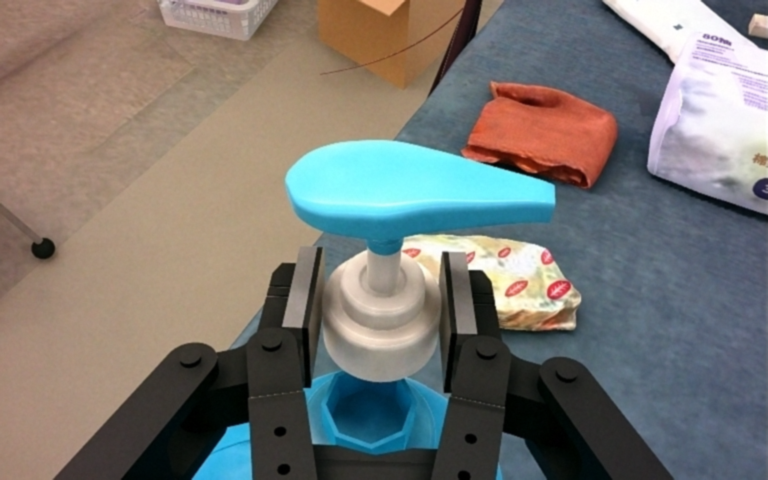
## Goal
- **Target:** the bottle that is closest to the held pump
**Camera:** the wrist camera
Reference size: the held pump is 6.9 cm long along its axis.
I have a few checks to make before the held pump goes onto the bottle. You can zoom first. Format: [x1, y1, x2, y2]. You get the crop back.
[180, 70, 590, 480]
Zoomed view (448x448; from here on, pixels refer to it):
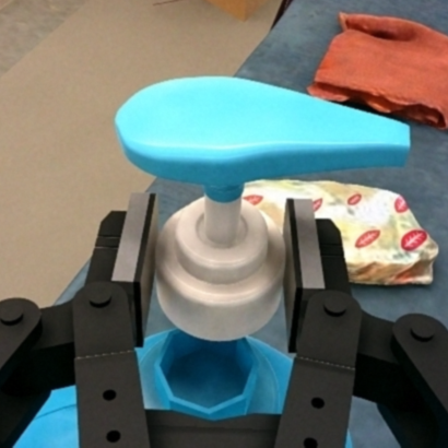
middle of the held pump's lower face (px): (219, 285)
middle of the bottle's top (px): (206, 363)
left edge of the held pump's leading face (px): (156, 282)
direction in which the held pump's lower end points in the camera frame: [-0.03, 0.65, 0.76]
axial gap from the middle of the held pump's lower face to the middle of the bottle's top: 16.6 mm
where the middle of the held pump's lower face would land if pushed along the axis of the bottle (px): (217, 315)

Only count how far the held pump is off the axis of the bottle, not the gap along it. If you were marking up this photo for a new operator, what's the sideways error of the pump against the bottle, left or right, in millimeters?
Right, 2.3 mm

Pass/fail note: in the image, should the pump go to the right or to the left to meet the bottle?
To the left

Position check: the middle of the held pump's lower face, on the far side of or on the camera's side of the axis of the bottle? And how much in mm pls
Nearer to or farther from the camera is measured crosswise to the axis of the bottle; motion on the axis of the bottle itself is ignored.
far side, 16.0 mm

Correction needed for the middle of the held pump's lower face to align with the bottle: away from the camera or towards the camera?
towards

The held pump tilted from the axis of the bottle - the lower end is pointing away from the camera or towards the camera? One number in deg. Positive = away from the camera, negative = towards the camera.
0.3

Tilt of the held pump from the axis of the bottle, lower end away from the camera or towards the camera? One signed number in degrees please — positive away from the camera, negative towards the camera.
0.3
